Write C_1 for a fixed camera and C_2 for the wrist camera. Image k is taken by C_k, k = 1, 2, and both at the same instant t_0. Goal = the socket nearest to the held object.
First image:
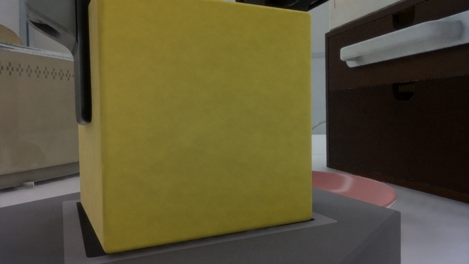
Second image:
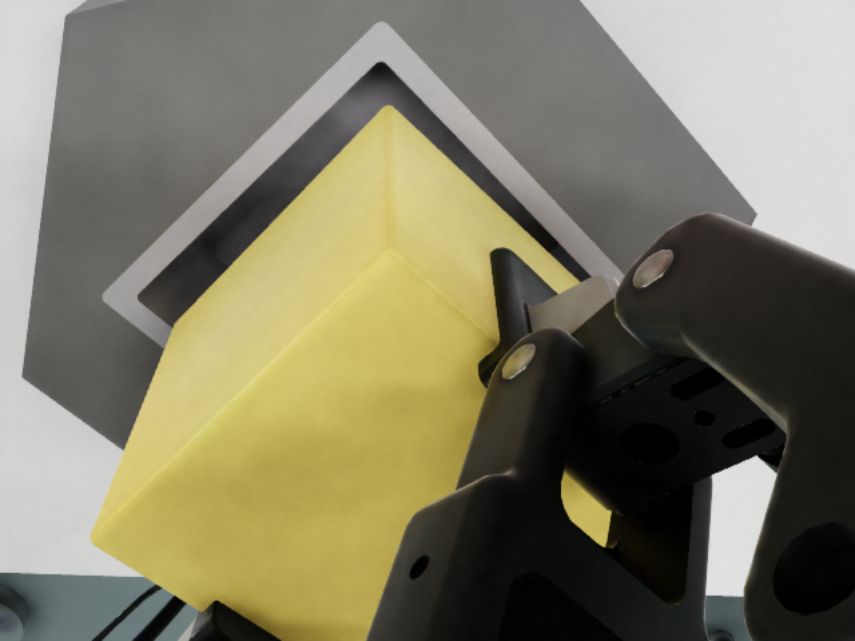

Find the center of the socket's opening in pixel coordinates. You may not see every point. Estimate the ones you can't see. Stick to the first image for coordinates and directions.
(182, 210)
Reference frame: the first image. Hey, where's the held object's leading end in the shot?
(185, 211)
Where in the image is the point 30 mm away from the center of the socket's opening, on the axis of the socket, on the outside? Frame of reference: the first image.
(179, 122)
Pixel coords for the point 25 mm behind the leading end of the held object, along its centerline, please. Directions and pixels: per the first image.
(183, 136)
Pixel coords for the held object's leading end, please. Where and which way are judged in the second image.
(393, 316)
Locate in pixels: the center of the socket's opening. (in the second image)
(377, 299)
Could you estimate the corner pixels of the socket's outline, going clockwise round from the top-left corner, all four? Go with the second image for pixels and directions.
(134, 297), (381, 58), (615, 301), (374, 489)
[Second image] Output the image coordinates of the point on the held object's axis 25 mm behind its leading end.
(394, 387)
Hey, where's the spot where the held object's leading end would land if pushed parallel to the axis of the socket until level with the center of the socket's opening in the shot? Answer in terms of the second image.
(393, 315)
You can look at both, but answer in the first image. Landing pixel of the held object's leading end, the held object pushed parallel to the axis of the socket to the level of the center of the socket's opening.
(185, 213)
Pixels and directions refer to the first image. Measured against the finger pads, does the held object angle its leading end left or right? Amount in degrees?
0°
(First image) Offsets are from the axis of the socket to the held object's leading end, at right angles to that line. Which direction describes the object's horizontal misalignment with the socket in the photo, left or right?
Right
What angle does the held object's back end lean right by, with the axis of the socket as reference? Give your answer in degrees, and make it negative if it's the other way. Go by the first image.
1
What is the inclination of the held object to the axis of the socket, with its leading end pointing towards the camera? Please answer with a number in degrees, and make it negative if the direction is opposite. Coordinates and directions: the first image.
0
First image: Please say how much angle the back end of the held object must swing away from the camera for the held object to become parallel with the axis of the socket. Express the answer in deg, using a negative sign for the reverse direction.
0
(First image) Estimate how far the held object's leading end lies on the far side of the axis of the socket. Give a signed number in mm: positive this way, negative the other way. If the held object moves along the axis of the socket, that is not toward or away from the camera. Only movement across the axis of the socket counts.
-4.4
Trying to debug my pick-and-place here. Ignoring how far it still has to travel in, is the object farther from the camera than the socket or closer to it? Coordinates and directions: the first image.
Closer
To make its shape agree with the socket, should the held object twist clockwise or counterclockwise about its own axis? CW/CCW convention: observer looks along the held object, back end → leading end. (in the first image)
Clockwise
